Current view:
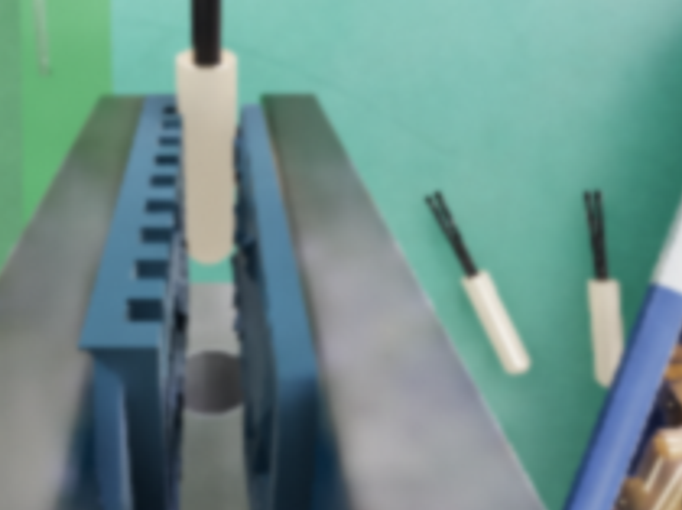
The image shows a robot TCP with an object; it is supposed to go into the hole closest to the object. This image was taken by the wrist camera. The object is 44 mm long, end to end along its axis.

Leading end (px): (208, 253)
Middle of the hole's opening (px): (211, 380)
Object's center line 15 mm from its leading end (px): (207, 134)
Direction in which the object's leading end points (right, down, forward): [0.01, 0.85, 0.53]
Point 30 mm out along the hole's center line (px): (204, 189)
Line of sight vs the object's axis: 53°
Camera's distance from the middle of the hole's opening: 9.2 cm
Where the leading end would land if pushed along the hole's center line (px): (213, 397)
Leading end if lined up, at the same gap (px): (206, 239)
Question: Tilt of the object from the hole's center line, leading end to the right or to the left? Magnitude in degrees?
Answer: 1° left
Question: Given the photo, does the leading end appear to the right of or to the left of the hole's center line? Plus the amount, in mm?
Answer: 0.1 mm right
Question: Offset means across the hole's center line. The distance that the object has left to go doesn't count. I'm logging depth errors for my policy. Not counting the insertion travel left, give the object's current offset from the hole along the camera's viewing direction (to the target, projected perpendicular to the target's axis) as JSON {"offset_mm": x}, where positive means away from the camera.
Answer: {"offset_mm": -2.9}
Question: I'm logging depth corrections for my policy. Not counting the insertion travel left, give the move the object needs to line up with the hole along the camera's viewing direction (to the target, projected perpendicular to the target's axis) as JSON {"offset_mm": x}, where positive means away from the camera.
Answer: {"offset_mm": 2.9}
